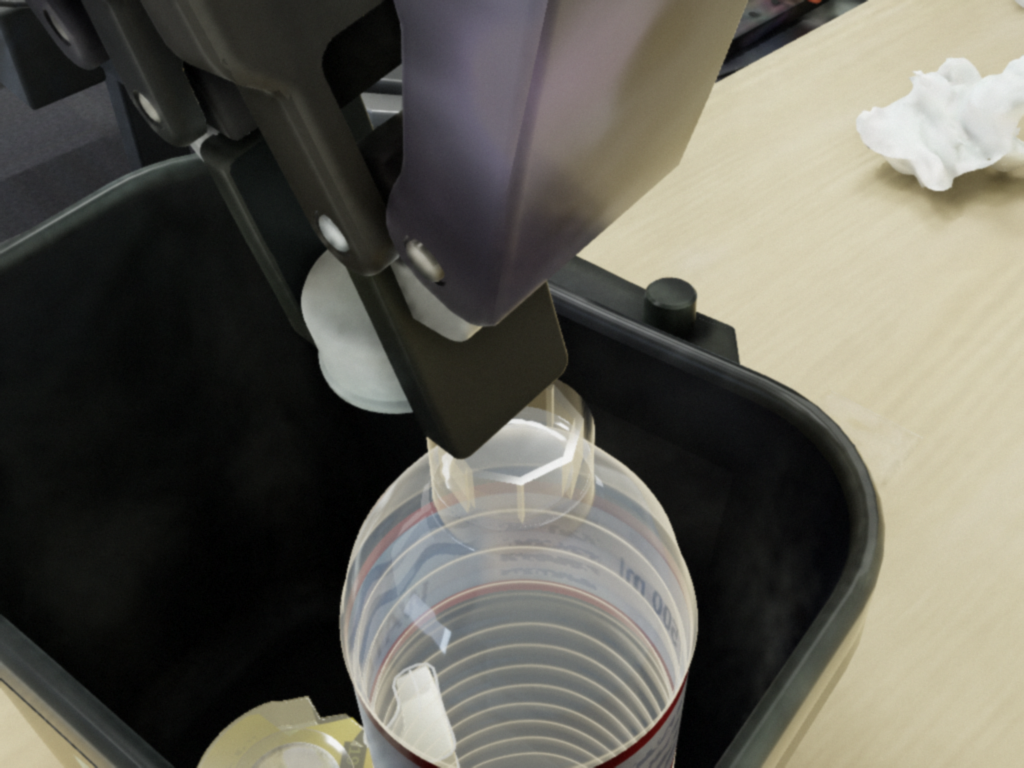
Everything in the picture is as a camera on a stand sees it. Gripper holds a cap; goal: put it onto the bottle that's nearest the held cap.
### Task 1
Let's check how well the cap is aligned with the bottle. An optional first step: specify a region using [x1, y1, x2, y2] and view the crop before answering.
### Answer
[160, 160, 690, 690]
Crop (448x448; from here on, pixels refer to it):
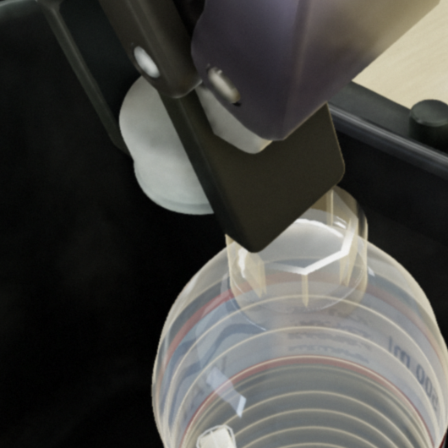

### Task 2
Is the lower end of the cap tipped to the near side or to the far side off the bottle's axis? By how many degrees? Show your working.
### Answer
Lower end at (219,147)
10 mm back along its center line: (201,105)
If it were straight, that would be at (213,102)
The difference has a component of 1.1 px to the near side
At about 4.07 px/mm, that's 1.1 / 4.07 = 0.3 mm
Its tail end leans asin(0.3 / 10) = 2° that way, so its lower end points to the far side
Final answer: Far side, 2°

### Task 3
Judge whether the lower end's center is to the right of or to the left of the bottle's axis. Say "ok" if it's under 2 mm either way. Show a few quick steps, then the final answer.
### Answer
Lower end at (219,147), bottle at (296,226)
Gap along the axis ≈ 15.9 mm
Pushed straight on, it lands at (226,211)
Its miss has a component of 68.3 px left
Scale that way ≈ 5.61 px/mm
Offset = 68.3 / 5.61 = 12.2 mm
Final answer: Left

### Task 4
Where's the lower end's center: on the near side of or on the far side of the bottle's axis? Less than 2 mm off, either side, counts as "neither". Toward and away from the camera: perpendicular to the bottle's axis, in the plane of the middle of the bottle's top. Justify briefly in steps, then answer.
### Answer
Lower end at (219,147), bottle at (296,226)
Gap along the axis ≈ 15.9 mm
Pushed straight on, it lands at (226,211)
Its miss has a component of 20.4 px to the far side
Scale that way ≈ 4.14 px/mm
Offset = 20.4 / 4.14 = 4.9 mm
Final answer: Far side
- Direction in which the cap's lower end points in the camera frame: [0.22, 0.64, 0.73]
